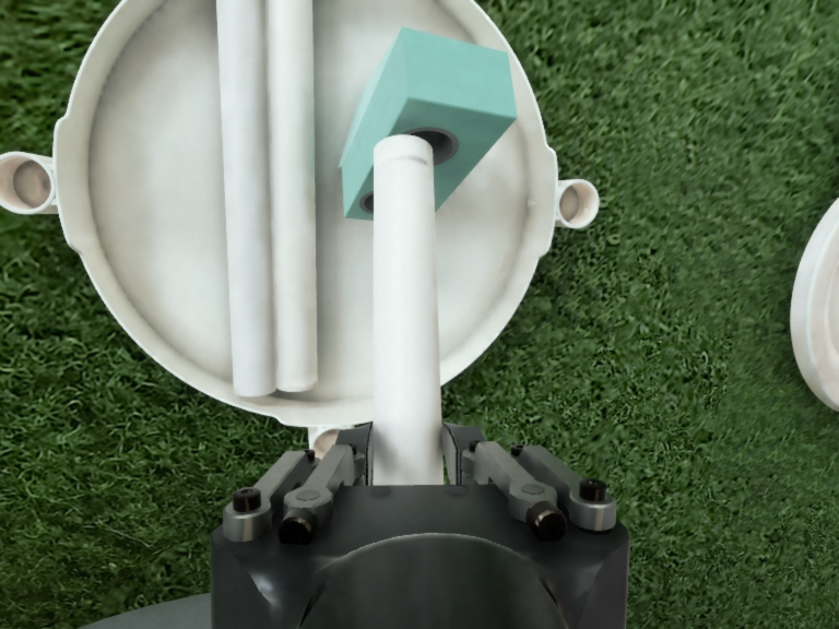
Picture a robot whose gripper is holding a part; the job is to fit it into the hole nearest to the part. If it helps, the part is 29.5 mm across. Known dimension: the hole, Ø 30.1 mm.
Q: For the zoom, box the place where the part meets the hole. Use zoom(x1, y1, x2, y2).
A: zoom(270, 50, 590, 370)
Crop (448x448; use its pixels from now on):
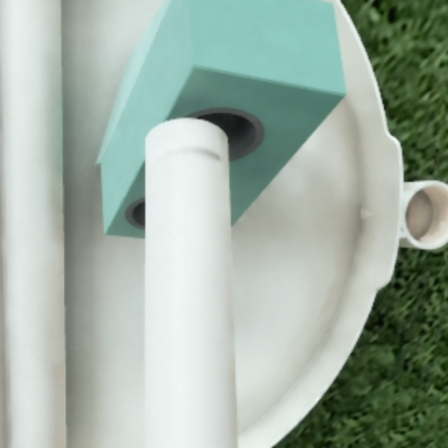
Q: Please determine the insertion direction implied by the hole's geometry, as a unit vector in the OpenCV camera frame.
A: [-0.08, -0.96, 0.27]
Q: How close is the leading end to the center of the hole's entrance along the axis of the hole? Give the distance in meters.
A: 0.006 m
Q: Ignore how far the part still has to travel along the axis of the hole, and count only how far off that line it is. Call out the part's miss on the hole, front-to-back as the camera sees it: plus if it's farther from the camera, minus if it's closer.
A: -8 mm
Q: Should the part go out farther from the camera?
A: Yes
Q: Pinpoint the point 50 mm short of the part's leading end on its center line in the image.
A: (188,271)
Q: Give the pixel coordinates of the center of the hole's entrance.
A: (216,137)
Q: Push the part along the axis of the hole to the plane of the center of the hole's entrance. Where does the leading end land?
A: (185,127)
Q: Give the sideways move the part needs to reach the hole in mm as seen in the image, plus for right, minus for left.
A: +11 mm
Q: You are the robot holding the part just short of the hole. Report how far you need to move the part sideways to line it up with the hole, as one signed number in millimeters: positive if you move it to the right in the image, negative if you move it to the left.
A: +11 mm
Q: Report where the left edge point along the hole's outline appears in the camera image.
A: (175,141)
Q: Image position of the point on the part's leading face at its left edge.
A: (145,144)
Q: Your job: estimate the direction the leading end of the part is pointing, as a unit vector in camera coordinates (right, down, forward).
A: [-0.02, -0.96, 0.27]
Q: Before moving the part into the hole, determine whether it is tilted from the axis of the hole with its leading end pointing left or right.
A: Right
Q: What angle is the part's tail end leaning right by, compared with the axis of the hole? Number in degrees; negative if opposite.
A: -3.3
